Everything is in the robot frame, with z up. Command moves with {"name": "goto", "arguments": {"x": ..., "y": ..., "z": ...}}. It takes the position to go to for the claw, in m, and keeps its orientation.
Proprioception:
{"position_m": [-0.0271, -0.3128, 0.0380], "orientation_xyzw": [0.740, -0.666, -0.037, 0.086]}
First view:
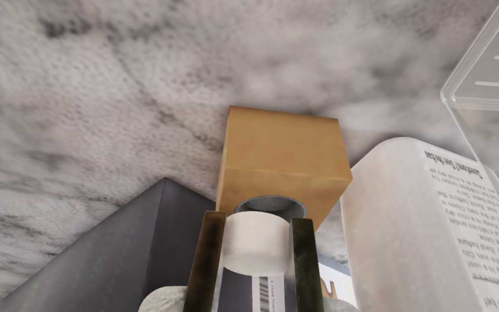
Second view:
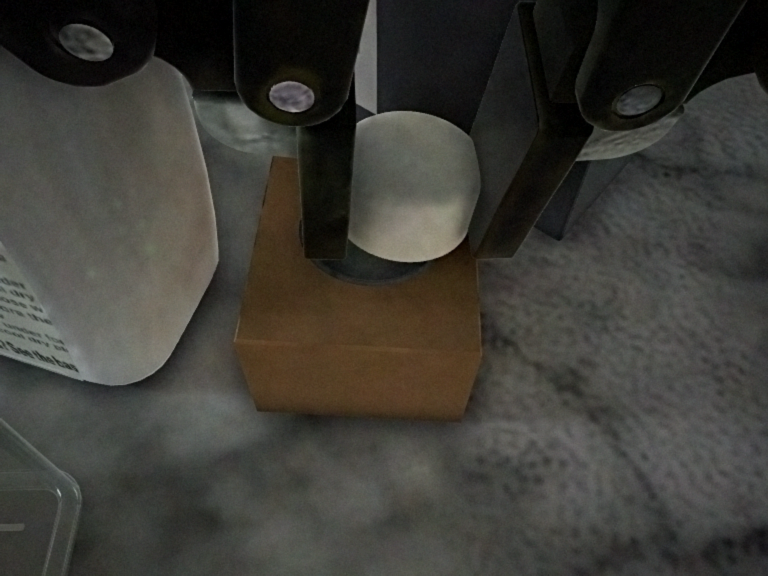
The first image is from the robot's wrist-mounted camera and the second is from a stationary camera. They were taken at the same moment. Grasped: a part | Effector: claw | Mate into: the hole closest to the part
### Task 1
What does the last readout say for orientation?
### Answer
[0.740, -0.666, -0.037, 0.086]
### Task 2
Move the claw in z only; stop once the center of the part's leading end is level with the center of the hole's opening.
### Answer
{"name": "goto", "arguments": {"x": -0.0271, "y": -0.3128, "z": 0.0314}}
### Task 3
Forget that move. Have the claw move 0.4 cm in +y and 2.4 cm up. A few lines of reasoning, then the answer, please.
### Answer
Now at [-0.0271, -0.3128, 0.0380]
Move by [0.0000, 0.0040, 0.0240]
x: -0.0271 + 0.0000 = -0.0271
y: -0.3128 + 0.0040 = -0.3088
z: 0.0380 + 0.0240 = 0.0620
Final answer: {"name": "goto", "arguments": {"x": -0.0271, "y": -0.3088, "z": 0.0620}}
